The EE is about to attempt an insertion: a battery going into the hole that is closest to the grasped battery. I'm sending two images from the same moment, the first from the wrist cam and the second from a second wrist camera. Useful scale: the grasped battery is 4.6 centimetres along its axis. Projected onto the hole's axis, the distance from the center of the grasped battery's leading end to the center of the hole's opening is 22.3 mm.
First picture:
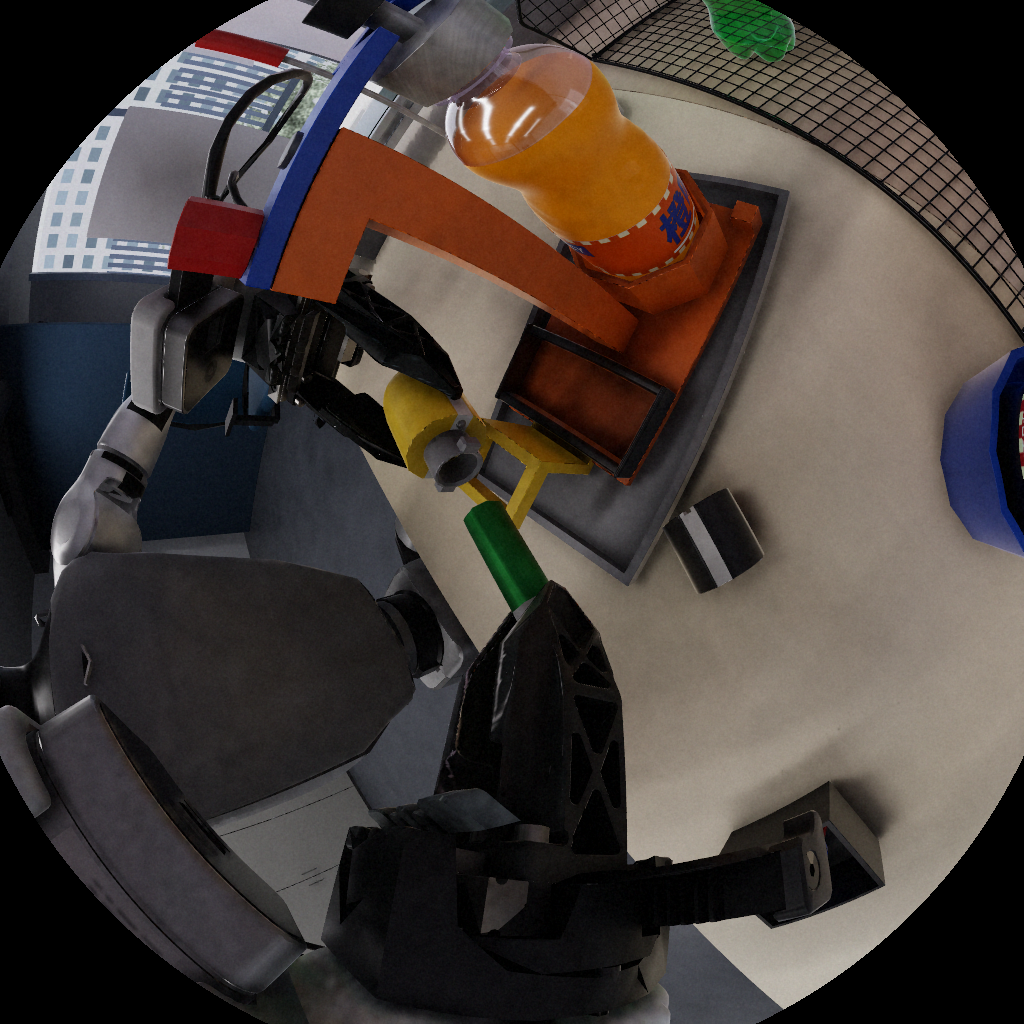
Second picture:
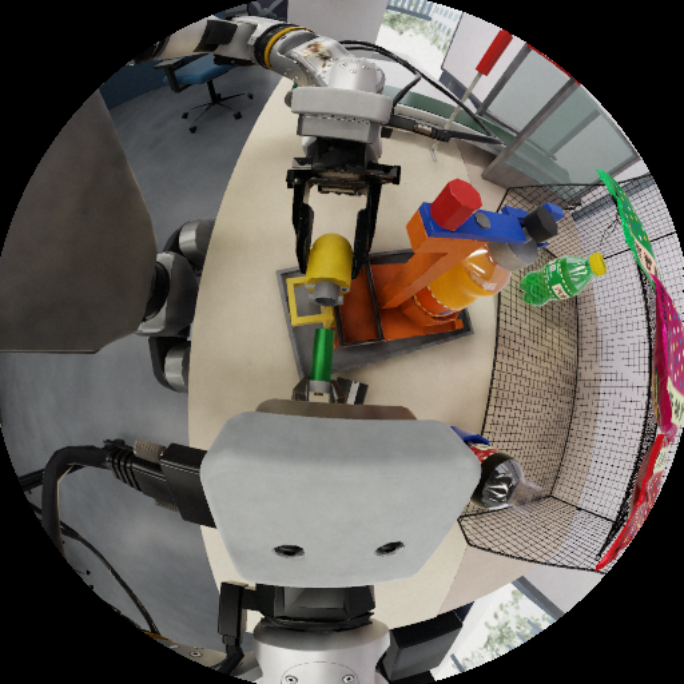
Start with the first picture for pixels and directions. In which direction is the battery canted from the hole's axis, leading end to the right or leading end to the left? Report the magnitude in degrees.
0°

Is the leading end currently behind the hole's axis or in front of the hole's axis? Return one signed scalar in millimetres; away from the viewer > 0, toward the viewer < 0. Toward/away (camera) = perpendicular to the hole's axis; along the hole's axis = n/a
-3.1

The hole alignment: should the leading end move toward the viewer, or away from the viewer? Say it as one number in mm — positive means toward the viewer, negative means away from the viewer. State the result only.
-3.1

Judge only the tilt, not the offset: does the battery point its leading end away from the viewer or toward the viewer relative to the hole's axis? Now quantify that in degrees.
0°

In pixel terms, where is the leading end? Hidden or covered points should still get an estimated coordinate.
(482, 512)

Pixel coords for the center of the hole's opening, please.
(459, 470)

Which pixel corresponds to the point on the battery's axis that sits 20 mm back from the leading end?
(509, 560)

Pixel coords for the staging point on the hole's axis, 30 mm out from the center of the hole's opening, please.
(495, 533)

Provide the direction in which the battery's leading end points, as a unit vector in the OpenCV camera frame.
[-0.46, -0.76, 0.45]

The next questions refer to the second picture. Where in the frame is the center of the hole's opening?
(325, 302)

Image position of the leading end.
(325, 330)

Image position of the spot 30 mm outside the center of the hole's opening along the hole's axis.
(321, 341)

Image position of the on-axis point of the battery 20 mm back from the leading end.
(322, 358)

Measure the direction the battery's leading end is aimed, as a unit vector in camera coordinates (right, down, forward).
[0.09, -0.97, 0.21]

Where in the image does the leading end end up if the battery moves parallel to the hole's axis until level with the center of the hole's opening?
(328, 301)

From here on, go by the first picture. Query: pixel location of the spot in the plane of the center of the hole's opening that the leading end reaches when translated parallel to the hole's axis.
(456, 466)
